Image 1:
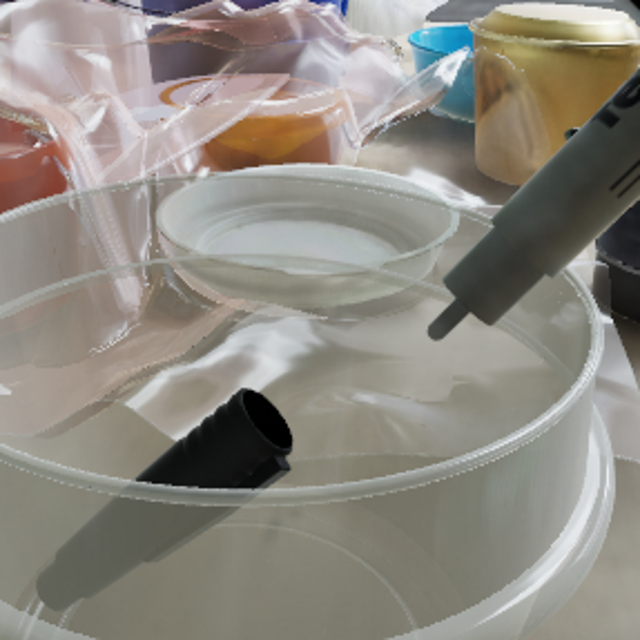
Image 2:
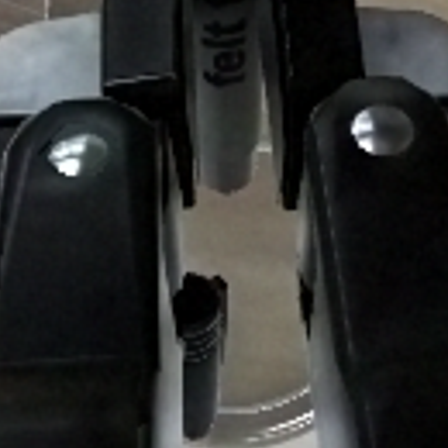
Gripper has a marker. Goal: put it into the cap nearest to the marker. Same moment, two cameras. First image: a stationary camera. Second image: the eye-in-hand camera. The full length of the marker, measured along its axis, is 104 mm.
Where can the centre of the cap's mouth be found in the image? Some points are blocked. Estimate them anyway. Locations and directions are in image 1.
[267, 419]
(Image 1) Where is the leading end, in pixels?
[429, 338]
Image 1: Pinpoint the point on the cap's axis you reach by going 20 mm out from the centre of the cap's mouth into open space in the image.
[366, 339]
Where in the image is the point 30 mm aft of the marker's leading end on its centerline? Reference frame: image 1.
[599, 173]
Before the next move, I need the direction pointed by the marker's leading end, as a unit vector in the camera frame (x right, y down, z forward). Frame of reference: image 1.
[-0.64, 0.70, 0.32]
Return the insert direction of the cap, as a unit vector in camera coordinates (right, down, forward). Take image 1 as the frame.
[-0.72, 0.63, 0.29]
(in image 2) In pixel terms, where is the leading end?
[227, 192]
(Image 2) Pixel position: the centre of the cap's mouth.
[186, 299]
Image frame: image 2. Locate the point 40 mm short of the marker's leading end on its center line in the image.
[222, 22]
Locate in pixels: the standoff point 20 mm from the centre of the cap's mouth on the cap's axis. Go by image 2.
[182, 233]
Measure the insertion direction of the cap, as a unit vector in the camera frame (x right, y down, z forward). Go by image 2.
[-0.05, 0.67, 0.74]
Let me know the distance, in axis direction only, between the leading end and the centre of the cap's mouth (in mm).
28.4 mm
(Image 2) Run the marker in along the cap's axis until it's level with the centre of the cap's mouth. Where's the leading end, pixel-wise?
[228, 290]
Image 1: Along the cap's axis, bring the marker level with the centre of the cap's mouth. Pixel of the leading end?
[277, 456]
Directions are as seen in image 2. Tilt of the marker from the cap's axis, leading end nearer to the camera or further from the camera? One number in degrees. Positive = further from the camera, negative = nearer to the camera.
6.6
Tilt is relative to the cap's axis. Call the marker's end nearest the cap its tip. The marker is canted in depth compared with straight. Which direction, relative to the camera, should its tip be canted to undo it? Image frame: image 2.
Toward the camera
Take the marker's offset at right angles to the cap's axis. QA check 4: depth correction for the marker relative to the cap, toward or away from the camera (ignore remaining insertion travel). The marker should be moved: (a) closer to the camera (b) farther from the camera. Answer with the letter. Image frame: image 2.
a
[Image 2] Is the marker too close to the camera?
No.
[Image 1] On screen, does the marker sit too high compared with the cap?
No
